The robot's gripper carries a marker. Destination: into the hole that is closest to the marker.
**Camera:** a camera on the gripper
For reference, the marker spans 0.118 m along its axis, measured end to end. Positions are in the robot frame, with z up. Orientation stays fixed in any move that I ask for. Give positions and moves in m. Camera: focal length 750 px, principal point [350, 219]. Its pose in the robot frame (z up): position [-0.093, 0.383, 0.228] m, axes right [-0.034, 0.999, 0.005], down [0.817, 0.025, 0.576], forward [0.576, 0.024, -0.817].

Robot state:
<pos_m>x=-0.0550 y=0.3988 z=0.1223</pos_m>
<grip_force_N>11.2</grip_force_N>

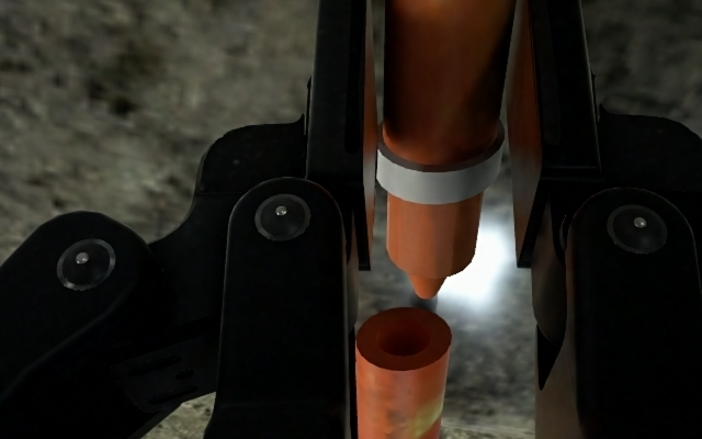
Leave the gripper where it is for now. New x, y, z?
x=-0.0550 y=0.3988 z=0.1223
